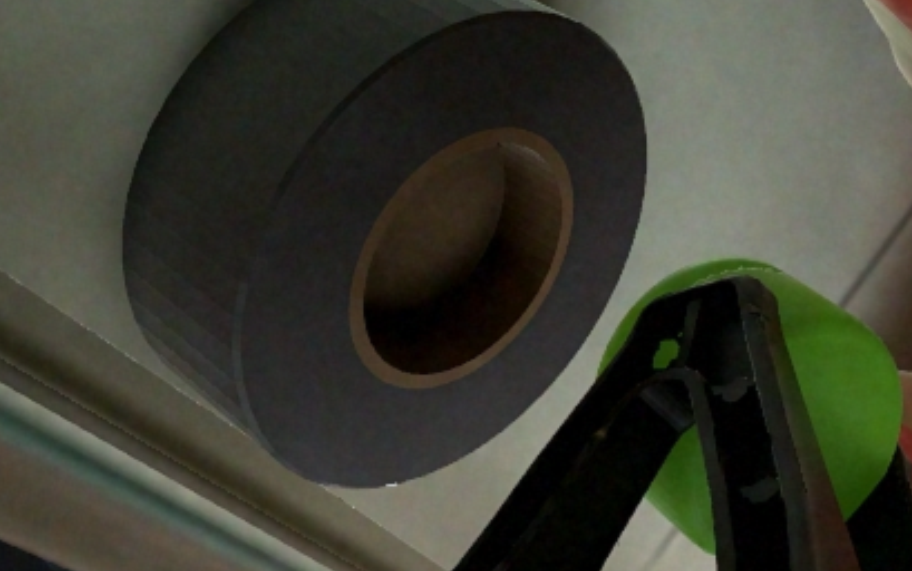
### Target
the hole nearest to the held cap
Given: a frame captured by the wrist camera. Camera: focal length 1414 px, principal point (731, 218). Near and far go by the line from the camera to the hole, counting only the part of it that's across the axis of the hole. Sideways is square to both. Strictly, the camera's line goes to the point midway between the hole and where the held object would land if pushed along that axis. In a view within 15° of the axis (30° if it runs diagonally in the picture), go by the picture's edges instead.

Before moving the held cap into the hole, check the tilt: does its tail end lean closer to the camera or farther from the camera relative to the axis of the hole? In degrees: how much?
21° closer

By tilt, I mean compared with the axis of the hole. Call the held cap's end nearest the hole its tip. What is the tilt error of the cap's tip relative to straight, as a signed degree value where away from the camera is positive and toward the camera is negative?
+21°

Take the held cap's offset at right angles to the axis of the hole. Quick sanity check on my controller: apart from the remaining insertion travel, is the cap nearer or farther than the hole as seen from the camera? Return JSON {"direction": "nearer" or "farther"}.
{"direction": "farther"}

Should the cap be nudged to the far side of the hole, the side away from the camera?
No

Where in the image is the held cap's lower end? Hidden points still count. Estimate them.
(706, 375)

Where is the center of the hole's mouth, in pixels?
(468, 261)

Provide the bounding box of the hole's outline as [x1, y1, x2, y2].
[363, 142, 561, 374]

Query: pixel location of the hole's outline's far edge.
(532, 300)

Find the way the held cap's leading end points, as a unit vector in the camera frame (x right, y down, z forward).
[-0.53, -0.31, 0.79]

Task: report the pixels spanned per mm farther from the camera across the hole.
5.1

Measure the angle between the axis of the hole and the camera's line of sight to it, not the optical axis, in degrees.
51

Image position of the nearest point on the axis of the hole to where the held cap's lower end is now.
(678, 397)

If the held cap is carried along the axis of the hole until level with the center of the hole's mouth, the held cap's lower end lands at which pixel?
(497, 243)
